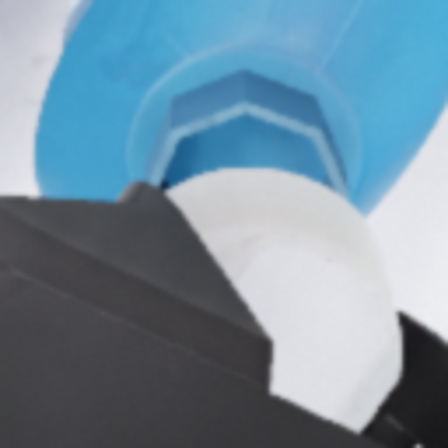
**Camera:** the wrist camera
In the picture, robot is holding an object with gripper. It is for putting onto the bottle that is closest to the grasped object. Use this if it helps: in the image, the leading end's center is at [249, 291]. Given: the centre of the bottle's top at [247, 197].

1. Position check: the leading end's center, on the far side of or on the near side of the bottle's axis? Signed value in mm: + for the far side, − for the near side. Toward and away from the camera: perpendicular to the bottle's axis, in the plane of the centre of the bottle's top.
-0.5
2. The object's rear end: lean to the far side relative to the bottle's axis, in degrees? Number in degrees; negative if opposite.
0
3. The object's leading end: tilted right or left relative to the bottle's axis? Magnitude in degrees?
right, 1 deg
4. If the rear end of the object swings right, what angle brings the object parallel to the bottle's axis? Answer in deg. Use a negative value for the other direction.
1
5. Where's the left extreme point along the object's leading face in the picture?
[109, 296]
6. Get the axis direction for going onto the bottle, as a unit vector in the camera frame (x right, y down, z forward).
[-0.10, -0.51, 0.85]
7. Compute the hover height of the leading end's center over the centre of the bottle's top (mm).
24.2 mm
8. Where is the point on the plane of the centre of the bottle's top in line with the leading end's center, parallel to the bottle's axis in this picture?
[245, 194]
